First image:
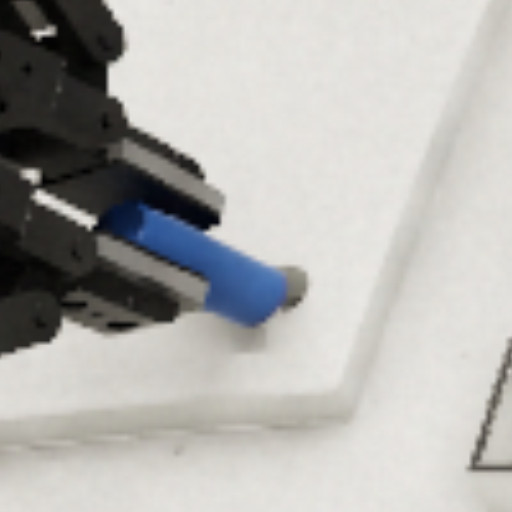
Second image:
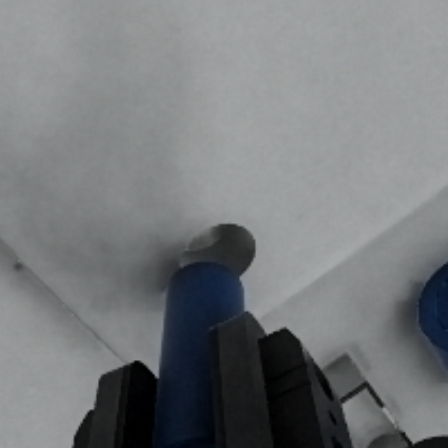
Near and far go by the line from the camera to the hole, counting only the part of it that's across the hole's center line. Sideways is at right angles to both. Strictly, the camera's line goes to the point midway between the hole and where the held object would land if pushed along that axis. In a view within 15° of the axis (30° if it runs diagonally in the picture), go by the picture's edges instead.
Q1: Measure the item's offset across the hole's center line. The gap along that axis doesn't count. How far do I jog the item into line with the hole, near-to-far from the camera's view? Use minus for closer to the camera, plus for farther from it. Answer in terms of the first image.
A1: +5.4 mm

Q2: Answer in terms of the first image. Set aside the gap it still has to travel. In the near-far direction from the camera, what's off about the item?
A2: It's too near the camera.

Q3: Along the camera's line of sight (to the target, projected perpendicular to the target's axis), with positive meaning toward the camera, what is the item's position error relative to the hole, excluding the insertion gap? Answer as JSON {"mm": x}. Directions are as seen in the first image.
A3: {"mm": 5.4}

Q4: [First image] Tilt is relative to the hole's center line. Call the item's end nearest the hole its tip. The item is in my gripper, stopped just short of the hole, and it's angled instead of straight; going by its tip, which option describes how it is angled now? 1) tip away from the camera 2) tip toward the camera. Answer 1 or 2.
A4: 1

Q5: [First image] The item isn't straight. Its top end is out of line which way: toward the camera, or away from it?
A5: toward

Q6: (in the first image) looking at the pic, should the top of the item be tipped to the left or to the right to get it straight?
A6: right

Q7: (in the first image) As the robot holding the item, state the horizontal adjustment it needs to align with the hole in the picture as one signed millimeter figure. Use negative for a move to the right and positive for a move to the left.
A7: -3.1 mm

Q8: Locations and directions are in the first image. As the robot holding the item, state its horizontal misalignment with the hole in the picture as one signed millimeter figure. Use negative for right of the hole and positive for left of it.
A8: +3.1 mm

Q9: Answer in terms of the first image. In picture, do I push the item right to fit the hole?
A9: Yes
